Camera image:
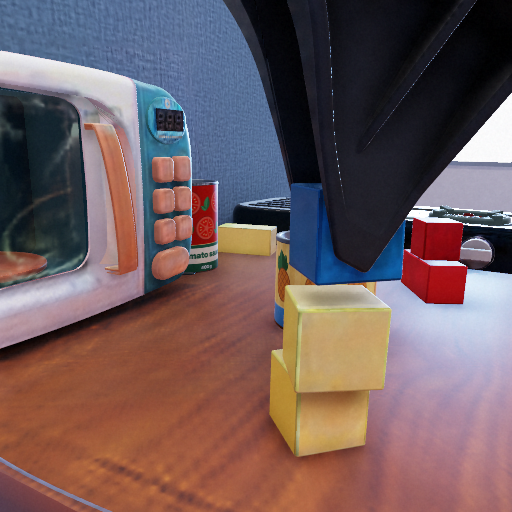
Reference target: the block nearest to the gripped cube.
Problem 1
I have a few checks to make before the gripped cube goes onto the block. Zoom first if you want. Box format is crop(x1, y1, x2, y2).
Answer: crop(280, 190, 510, 420)
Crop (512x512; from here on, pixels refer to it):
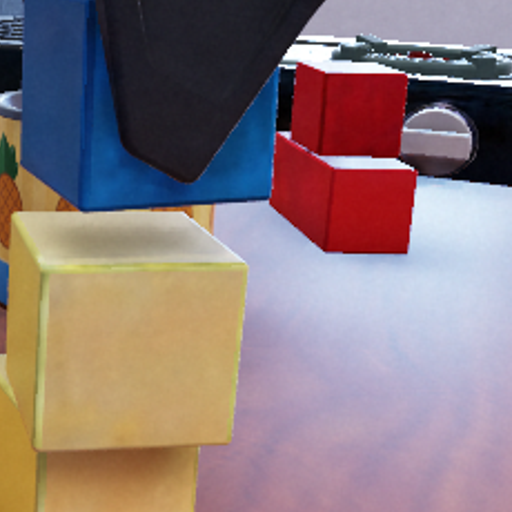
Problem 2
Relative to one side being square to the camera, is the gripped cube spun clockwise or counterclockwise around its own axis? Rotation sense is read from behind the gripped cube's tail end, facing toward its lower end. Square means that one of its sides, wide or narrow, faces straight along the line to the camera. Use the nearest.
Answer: counterclockwise
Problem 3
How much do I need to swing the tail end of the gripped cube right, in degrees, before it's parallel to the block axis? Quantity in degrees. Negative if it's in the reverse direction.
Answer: 1
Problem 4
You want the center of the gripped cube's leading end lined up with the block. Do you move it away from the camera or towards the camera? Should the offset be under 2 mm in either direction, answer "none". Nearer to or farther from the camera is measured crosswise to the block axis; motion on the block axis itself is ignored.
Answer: none
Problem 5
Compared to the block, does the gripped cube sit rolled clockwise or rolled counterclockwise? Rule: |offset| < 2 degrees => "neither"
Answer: counterclockwise
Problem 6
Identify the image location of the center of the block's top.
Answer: (119, 235)
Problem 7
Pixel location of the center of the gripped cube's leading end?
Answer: (138, 183)
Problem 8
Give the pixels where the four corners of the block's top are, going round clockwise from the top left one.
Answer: (5, 210), (183, 208), (252, 263), (42, 267)
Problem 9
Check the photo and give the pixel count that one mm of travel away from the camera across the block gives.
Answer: 1.9
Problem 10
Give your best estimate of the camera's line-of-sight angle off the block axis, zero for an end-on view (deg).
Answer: 73 degrees
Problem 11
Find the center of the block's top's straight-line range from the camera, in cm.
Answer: 16.3 cm
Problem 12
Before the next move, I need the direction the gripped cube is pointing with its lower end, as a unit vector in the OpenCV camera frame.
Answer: [-0.01, 0.98, 0.21]
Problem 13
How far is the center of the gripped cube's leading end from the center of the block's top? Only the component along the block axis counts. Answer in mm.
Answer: 9 mm
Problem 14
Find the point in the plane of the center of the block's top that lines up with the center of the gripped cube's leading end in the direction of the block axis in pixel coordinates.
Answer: (134, 238)
